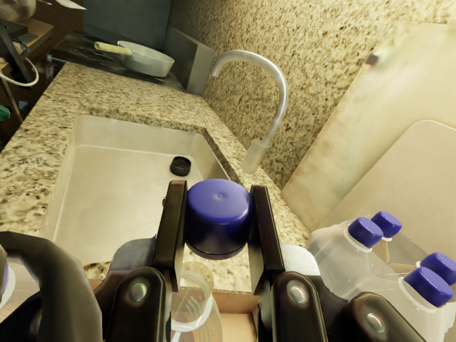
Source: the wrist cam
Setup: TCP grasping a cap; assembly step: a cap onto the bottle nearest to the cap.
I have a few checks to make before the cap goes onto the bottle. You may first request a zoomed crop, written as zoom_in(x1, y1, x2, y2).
zoom_in(120, 162, 300, 342)
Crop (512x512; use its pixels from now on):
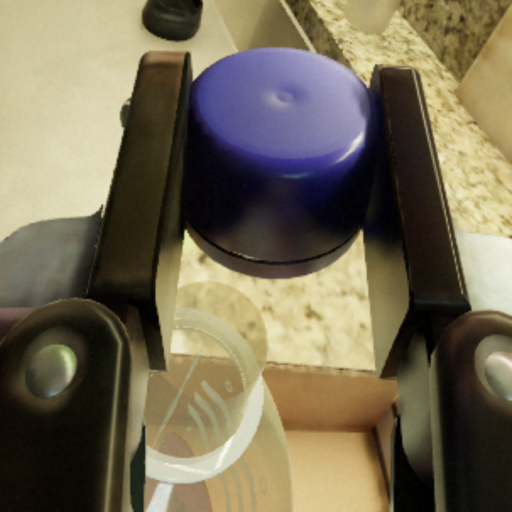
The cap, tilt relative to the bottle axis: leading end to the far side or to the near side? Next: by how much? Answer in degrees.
far side, 5 deg
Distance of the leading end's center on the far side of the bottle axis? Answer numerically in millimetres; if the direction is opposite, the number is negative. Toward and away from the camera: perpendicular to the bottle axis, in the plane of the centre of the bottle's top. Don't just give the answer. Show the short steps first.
Leading end at (272, 201), bottle at (210, 335)
Gap along the axis ≈ 36.2 mm
Pushed straight on, it lands at (211, 327)
Its miss has a component of 7.2 px to the far side
Scale that way ≈ 4.97 px/mm
Offset = 7.2 / 4.97 = 1.4 mm
Answer: 1.4
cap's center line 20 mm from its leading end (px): (283, 106)
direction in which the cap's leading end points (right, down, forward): [-0.11, 0.84, 0.53]
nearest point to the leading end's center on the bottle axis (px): (272, 209)
